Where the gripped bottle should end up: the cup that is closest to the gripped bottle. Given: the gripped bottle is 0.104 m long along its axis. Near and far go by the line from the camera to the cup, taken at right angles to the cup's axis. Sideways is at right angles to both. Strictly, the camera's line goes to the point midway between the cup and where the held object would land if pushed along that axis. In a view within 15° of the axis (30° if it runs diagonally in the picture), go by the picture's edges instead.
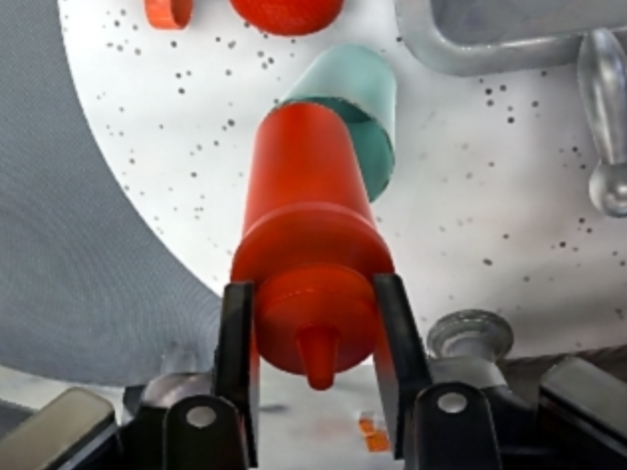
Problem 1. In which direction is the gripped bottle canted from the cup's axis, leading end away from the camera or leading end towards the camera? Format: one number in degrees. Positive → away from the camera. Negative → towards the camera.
+5.4

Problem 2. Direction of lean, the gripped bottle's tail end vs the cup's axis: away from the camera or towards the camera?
towards

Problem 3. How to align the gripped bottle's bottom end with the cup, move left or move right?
right

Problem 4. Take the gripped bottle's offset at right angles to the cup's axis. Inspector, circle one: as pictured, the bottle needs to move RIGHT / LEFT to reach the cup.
Right

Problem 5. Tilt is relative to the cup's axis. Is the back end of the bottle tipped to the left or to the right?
right

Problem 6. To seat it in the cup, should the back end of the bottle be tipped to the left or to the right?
left

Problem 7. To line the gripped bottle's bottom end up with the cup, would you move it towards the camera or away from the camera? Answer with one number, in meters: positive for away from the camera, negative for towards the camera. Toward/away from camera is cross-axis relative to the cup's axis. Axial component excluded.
+0.0072

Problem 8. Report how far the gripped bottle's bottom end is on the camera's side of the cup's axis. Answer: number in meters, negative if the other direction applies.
+0.0072

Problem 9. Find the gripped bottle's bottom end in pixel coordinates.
(302,143)

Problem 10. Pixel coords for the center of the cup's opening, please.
(323,157)

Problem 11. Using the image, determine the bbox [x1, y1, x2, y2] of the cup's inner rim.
[258, 97, 389, 213]

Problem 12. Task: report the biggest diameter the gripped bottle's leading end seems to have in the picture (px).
96 px

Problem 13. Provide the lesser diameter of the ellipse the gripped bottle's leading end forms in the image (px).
83 px

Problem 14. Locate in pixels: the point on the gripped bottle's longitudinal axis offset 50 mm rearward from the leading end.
(308,230)

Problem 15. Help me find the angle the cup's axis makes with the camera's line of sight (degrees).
30.8°

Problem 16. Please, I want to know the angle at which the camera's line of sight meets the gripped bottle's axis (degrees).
27.4°

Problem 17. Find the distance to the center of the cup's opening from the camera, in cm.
22.9 cm

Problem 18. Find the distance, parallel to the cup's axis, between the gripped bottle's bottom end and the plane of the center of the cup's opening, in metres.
0.0087 m

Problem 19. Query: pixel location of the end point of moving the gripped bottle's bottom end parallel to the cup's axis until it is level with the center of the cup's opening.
(307,131)
